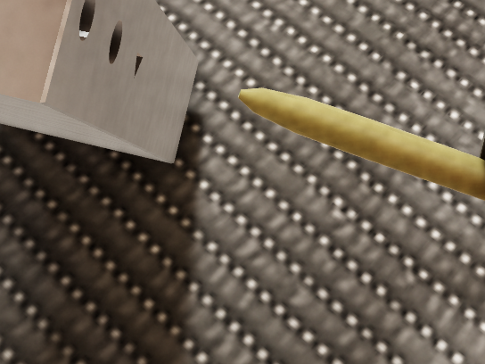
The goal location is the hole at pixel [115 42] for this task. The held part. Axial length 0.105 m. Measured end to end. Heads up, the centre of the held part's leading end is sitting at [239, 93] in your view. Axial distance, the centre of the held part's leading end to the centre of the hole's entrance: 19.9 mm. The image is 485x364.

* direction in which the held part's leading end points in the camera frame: [-0.94, -0.33, -0.11]
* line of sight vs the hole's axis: 75 degrees
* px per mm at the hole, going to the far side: 1.7
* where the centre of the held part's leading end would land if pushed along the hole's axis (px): [121, 67]
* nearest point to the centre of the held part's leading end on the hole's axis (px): [239, 68]
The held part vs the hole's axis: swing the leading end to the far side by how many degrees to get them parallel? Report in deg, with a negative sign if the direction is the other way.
+14
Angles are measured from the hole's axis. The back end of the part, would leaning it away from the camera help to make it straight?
No
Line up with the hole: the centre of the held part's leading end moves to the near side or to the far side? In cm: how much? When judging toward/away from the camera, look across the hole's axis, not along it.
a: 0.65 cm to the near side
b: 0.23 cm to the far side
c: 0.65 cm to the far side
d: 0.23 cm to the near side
a
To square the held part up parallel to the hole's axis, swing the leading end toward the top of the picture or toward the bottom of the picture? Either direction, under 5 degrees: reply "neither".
down
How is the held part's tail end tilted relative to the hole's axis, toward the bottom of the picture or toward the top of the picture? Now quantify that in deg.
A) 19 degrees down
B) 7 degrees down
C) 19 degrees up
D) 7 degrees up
B
